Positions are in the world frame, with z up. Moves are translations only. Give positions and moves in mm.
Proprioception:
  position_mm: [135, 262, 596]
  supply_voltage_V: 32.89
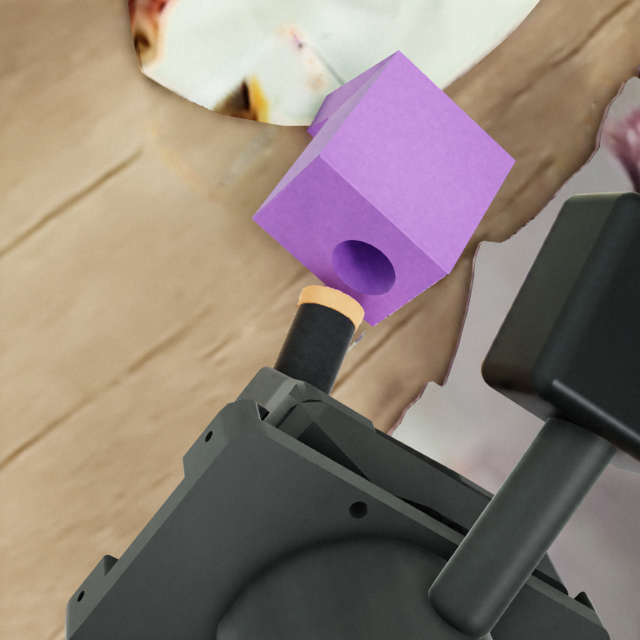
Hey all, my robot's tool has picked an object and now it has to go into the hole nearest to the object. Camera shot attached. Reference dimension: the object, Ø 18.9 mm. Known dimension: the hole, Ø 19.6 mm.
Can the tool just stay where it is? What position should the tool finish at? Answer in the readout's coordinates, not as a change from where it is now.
[135, 262, 596]

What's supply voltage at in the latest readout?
32.89 V
